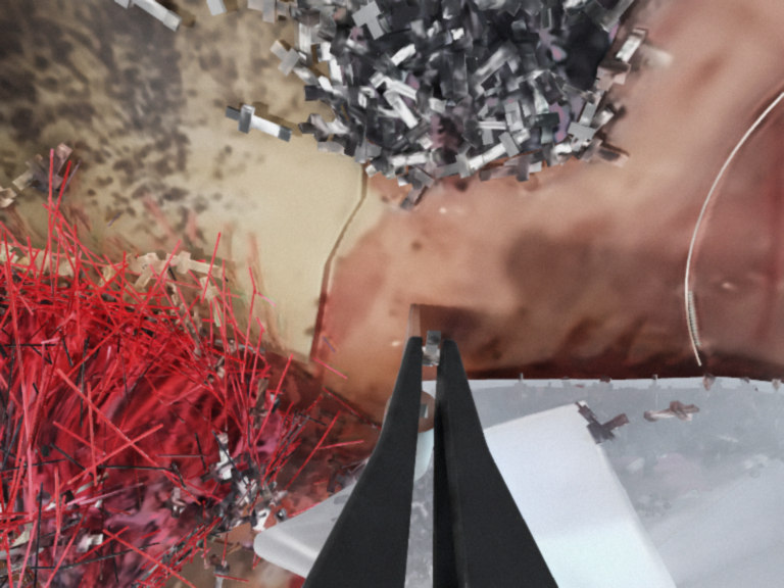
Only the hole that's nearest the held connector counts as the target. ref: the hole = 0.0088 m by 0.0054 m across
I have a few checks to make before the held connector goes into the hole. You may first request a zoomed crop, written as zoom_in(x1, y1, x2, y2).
zoom_in(350, 240, 560, 450)
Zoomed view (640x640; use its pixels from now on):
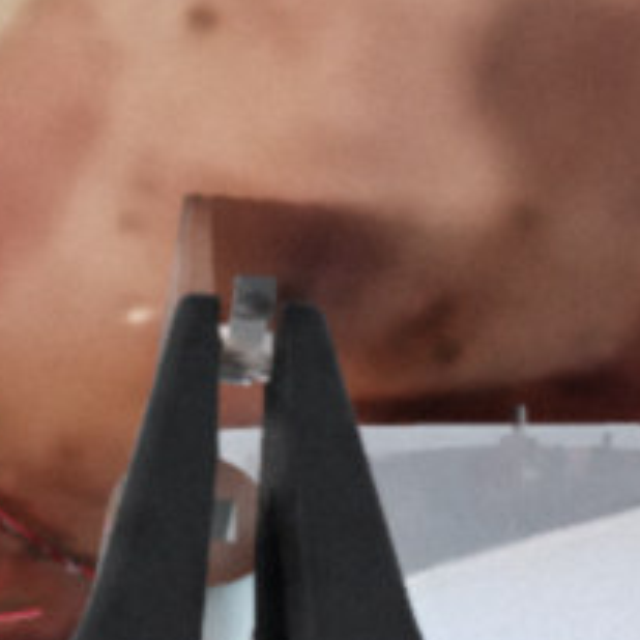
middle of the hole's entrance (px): (193, 516)
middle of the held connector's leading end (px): (234, 377)
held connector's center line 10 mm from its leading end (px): (245, 336)
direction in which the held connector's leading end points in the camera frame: [-0.03, 0.49, 0.87]
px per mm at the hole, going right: 9.7
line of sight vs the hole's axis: 40°
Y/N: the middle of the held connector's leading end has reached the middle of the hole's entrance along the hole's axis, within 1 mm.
no
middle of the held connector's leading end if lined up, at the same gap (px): (224, 373)
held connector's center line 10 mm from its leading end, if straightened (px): (252, 299)
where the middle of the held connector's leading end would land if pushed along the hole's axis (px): (202, 519)
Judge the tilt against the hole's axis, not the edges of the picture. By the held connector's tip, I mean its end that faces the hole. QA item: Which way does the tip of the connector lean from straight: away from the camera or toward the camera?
The tip leans 24° away from the camera.
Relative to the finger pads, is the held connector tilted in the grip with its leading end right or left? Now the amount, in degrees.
0°
